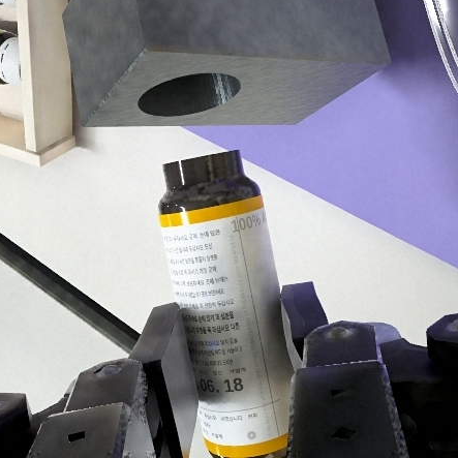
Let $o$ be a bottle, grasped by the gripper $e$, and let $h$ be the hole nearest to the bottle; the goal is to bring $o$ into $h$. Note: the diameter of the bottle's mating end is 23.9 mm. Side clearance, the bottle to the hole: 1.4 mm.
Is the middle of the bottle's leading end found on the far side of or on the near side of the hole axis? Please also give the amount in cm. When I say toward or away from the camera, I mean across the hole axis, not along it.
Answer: 1.31 cm to the near side

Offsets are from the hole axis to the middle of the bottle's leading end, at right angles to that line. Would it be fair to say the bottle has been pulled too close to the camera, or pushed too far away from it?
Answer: pulled

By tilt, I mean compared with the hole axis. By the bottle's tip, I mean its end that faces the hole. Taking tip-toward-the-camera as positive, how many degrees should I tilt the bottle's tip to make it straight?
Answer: -14.8 degrees

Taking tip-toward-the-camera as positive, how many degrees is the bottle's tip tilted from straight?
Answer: 14.8 degrees
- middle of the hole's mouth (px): (189, 96)
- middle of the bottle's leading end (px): (200, 157)
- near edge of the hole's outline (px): (185, 75)
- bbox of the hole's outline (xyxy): [137, 73, 240, 116]
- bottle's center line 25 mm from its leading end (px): (221, 263)
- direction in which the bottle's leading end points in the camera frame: [-0.19, -0.98, -0.07]
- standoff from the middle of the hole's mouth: 2.00 cm
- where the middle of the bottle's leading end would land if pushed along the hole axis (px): (183, 76)
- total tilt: 14.9 degrees
